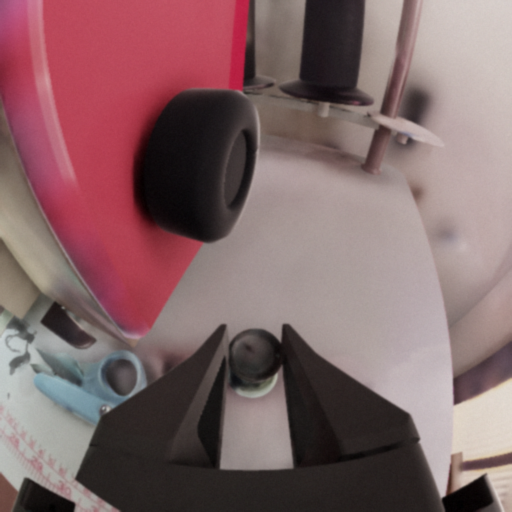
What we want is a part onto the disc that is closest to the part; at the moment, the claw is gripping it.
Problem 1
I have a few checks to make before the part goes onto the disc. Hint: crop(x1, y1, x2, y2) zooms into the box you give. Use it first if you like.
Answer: crop(200, 290, 310, 400)
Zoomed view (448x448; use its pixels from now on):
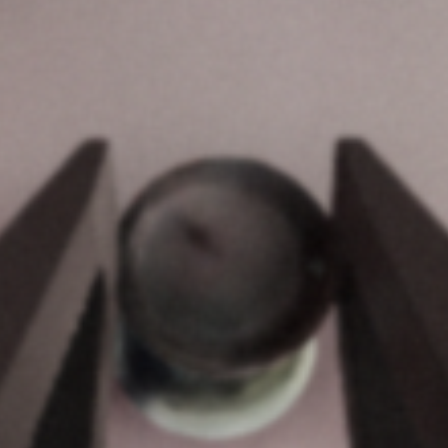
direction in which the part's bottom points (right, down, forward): [0.01, 0.58, 0.82]
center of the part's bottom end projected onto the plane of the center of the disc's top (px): (212, 333)
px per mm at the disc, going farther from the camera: 6.5

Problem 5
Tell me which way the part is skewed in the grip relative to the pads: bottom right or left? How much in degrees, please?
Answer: Unclear from this view: probably between 31 degrees left and 7 degrees right. I'd look again from closer, or from another side.
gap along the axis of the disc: 29 mm

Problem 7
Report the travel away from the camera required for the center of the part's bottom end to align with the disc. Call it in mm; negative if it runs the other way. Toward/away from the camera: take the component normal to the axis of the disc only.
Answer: 0

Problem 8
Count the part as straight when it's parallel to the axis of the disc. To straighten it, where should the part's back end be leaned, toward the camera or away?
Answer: It should be leaned away from the camera.

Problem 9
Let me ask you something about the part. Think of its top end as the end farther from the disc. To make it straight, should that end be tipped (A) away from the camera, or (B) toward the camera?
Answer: A
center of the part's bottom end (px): (225, 267)
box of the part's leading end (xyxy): [112, 162, 338, 377]
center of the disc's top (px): (212, 336)

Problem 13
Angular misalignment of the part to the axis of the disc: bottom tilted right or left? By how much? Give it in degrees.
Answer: right, 3 degrees
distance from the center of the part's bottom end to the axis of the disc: 0 mm
